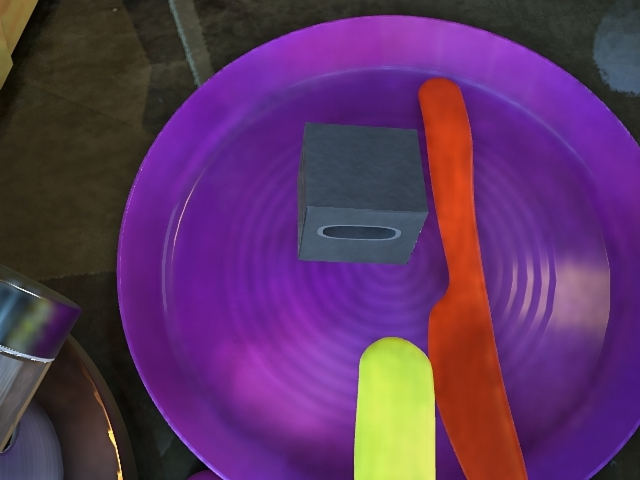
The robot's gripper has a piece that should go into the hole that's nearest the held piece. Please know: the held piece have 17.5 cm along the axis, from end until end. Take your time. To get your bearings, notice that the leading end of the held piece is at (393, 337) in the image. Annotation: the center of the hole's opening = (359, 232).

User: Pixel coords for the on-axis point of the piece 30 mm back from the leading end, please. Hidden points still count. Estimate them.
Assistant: (397, 451)
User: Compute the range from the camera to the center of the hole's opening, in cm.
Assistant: 19.4 cm
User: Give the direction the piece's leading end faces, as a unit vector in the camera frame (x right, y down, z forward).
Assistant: [0.04, -0.82, 0.58]
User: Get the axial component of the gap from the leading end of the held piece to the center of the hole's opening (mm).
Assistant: 31 mm
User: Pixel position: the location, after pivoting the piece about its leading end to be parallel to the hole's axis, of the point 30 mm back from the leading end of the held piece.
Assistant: (404, 451)
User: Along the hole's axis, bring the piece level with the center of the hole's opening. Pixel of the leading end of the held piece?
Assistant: (384, 239)
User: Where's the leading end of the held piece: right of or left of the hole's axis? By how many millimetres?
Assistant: right, 7 mm
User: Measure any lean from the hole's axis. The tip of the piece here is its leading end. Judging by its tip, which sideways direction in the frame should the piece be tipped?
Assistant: Left
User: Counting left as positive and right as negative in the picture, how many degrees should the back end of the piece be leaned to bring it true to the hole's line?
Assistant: -3°
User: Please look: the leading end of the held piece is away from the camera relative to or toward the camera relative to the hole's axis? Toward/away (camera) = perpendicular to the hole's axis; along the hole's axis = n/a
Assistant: away
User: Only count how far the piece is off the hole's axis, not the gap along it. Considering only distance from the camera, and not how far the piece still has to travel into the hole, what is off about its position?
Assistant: It is too far from the camera
